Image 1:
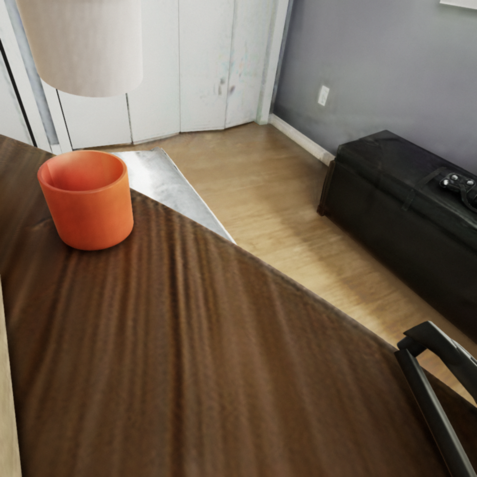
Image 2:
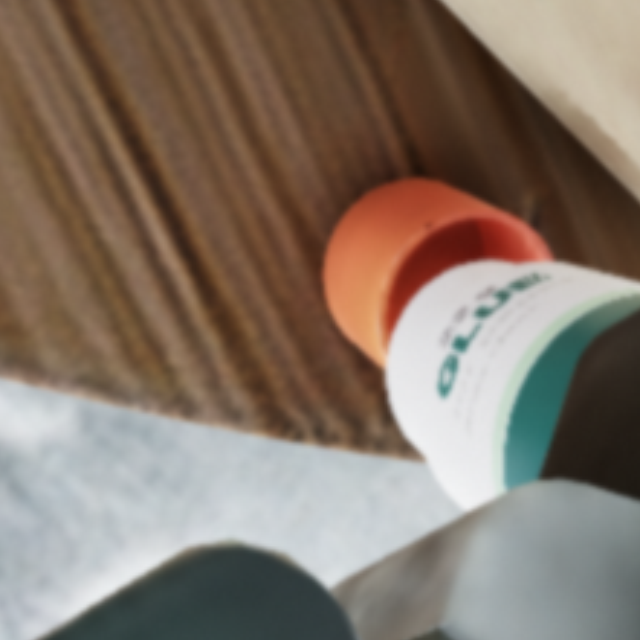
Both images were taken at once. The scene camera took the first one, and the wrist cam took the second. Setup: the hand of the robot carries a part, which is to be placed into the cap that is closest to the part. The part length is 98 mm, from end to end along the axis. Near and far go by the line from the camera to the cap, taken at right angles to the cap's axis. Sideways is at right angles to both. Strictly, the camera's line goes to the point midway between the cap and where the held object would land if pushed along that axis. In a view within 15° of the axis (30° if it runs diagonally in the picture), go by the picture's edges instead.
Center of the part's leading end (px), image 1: (92, 70)
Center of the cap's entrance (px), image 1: (84, 169)
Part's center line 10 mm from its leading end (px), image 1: (84, 23)
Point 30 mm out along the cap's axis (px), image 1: (59, 67)
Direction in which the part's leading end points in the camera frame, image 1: [-0.21, 0.58, 0.78]
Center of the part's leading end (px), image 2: (489, 368)
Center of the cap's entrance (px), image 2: (472, 309)
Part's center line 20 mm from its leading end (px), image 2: (544, 397)
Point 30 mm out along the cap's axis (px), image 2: (572, 375)
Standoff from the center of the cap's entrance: 3.21 cm
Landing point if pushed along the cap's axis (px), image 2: (391, 297)
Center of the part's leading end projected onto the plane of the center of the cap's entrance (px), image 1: (111, 182)
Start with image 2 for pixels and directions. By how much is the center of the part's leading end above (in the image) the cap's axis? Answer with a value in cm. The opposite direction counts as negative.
0.28
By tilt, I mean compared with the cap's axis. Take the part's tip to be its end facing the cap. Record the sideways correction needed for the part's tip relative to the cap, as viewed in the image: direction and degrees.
Left, 7°
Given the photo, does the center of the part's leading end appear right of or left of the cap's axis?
Left
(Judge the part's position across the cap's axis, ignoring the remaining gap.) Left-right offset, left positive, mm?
11.3 mm
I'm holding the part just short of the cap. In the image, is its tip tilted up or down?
Down
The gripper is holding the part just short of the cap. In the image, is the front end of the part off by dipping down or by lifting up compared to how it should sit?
down
